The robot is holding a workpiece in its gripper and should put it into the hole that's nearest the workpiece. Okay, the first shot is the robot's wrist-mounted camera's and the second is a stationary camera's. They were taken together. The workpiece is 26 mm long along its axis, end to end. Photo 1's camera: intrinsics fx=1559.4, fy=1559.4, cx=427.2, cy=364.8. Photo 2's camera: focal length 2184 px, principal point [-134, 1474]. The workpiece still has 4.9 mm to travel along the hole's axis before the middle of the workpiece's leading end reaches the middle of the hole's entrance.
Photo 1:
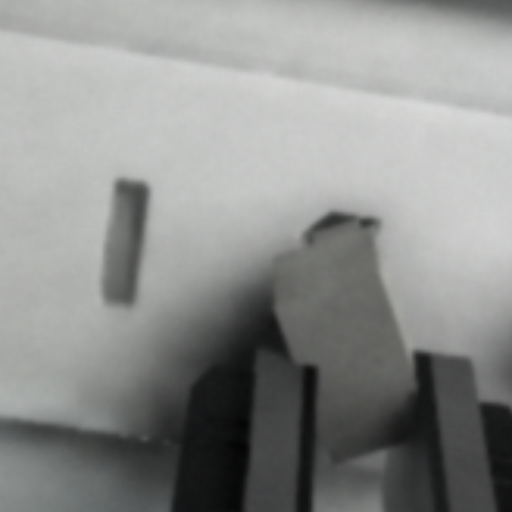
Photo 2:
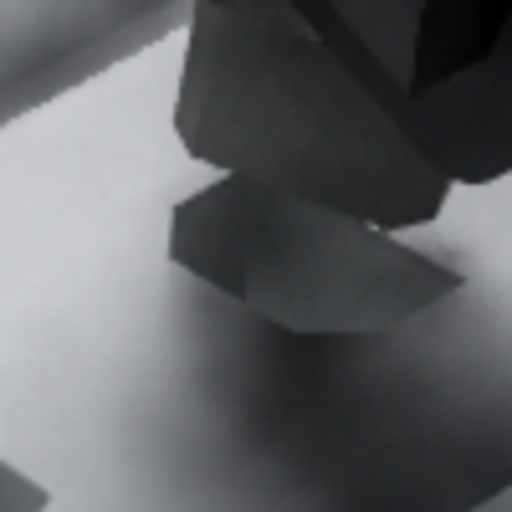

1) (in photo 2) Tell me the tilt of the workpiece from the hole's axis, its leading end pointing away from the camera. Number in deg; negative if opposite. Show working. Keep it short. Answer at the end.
If it were straight, the workpiece would be seen about 61° from end-on
It's seen about 55° from end-on
Its tail end leans 61 - 55 = 6° towards the camera, so its leading end points away from the camera
Answer: 6

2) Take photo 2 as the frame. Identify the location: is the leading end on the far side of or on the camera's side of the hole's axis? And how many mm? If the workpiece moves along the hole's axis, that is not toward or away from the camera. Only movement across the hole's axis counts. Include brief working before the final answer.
Leading end at [314, 151], hole at [293, 254]
Gap along the axis ≈ 4.9 mm
Pushed straight in, it lands at [309, 234]
Its miss has a component of 19.6 px away from the camera
Scale that way ≈ 9.64 px/mm
Offset = 19.6 / 9.64 = 2.0 mm
Answer: far side, 2.0 mm
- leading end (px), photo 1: [347, 286]
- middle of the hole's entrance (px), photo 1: [330, 284]
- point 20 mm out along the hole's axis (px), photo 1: [331, 310]
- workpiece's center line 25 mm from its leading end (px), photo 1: [355, 368]
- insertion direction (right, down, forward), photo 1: [-0.07, -0.21, 0.98]
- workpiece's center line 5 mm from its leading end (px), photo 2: [335, 68]
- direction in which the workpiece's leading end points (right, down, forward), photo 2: [-0.06, 0.38, 0.92]
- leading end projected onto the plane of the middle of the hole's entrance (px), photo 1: [346, 280]
